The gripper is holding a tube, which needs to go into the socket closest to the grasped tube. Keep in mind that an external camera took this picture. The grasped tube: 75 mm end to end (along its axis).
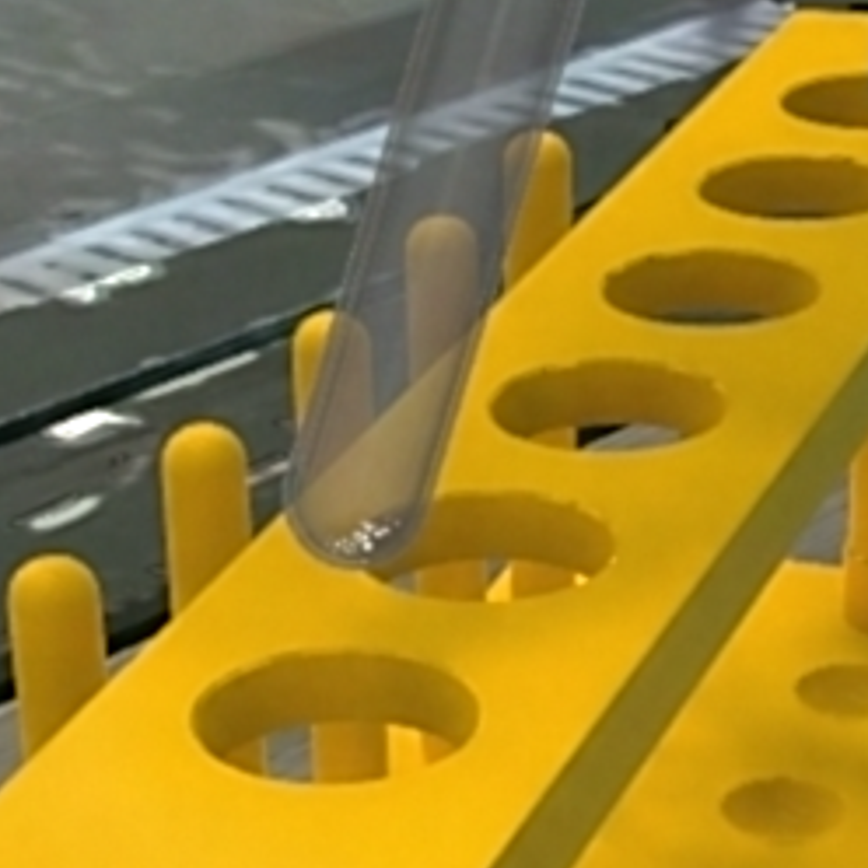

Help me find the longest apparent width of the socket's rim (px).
286 px
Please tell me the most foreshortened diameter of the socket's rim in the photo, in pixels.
133 px
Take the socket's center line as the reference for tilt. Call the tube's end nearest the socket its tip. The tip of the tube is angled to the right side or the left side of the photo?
It is angled to the left side.
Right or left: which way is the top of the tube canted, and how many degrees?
Right, 20 degrees
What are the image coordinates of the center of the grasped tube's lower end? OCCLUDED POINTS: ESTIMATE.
(334, 567)
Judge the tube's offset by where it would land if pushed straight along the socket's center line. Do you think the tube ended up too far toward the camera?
No
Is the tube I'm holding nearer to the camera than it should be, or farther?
It's farther than it should be.
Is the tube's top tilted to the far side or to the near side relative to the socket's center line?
far side
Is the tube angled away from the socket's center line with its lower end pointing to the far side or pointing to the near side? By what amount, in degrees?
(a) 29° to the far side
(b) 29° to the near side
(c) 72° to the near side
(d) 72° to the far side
b
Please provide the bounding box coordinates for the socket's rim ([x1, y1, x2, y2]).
[194, 648, 480, 781]
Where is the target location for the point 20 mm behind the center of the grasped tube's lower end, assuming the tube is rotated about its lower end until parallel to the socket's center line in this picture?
(322, 325)
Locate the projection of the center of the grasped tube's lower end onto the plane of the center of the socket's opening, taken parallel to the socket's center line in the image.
(338, 651)
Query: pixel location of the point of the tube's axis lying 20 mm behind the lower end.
(408, 321)
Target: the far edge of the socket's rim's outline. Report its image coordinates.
(334, 648)
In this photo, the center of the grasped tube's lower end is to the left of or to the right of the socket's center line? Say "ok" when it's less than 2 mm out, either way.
ok
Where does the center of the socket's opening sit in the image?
(337, 712)
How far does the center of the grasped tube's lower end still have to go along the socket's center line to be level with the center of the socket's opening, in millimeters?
7 mm
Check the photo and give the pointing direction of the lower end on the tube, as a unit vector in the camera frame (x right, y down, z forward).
[-0.29, 0.96, -0.01]
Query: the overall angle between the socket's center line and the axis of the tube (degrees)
35°
